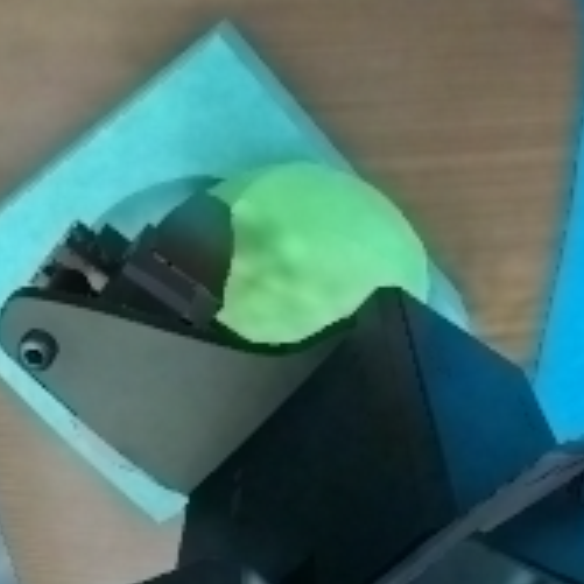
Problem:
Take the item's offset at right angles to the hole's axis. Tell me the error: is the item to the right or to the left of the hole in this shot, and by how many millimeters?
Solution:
To the right, 20.3 millimeters
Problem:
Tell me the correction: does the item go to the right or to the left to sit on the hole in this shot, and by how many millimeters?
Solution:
To the left, 20.3 millimeters
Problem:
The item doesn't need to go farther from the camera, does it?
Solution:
Yes, it does.
